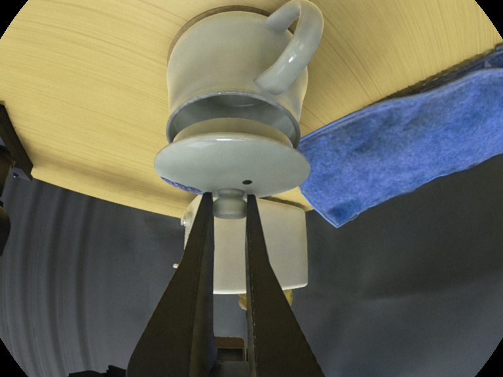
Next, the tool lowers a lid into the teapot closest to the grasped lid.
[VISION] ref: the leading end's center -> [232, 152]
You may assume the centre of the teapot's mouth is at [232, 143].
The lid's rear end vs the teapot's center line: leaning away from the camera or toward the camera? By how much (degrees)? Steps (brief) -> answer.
If it were straight, the lid would be seen about 57° from end-on
It's seen about 62° from end-on
Its rear end leans 62 - 57 = 5° away from the camera, so its leading end points toward the camera
Answer: 5 degrees away
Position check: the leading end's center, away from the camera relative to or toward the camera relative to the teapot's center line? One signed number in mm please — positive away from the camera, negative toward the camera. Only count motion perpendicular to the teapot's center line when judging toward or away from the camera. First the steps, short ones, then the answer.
Leading end at [232, 152], teapot at [232, 143]
Gap along the axis ≈ 6.6 mm
Pushed straight in, it lands at [233, 139]
Its miss has a component of 3.6 px toward the camera
Scale that way ≈ 1.29 px/mm
Offset = 3.6 / 1.29 = 2.8 mm
Answer: -2.8
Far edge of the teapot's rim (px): [231, 172]
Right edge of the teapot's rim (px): [294, 148]
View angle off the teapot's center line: 55 degrees
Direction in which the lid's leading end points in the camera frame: [0.01, -0.95, 0.30]
